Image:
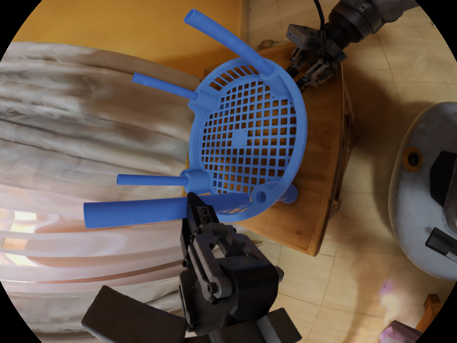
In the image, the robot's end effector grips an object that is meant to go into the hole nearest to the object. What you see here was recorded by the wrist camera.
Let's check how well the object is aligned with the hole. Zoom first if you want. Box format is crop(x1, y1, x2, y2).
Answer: crop(200, 170, 300, 270)
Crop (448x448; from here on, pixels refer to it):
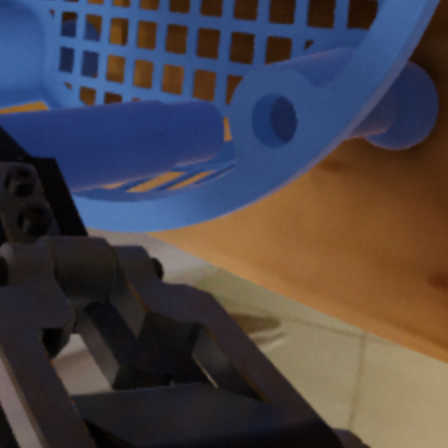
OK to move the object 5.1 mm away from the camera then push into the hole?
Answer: Not yet. Swing the object's back end 4.1° towards the camera, pivoting on its leading end. Then make that move, and slide it straight in.
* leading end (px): (203, 129)
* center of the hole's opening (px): (273, 120)
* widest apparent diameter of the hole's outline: 54 px
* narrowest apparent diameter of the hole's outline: 45 px
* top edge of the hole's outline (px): (270, 93)
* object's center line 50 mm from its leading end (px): (68, 149)
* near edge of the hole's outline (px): (296, 118)
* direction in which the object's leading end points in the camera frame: [0.74, 0.01, 0.67]
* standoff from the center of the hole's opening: 44.7 mm
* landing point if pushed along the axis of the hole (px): (286, 119)
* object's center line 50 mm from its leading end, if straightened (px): (77, 143)
